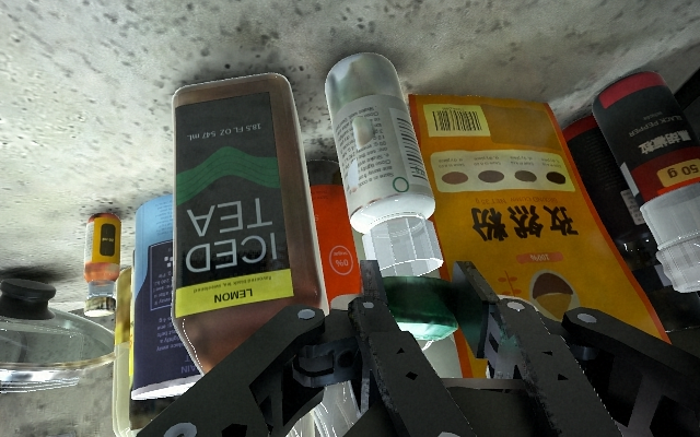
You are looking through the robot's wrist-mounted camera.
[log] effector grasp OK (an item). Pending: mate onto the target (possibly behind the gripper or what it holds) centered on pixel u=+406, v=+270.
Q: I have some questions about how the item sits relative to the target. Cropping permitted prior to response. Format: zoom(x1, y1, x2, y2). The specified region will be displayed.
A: zoom(350, 190, 510, 350)
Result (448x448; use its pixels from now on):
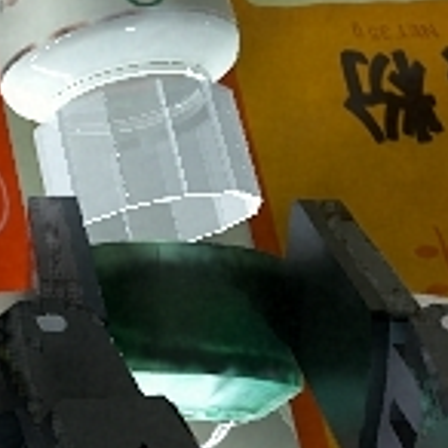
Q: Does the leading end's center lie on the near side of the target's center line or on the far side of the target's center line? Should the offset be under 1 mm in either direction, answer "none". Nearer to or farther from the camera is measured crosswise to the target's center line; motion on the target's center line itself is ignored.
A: Far side
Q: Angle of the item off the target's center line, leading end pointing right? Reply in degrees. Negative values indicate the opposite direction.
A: 13
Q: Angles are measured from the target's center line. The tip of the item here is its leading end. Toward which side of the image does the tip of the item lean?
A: Right
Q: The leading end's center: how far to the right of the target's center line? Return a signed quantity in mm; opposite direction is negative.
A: 0.1
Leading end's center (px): (167, 264)
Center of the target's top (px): (157, 226)
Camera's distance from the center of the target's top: 18.5 cm
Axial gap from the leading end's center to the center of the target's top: 5.6 mm
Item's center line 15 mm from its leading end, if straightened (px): (189, 358)
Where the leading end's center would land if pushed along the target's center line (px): (158, 230)
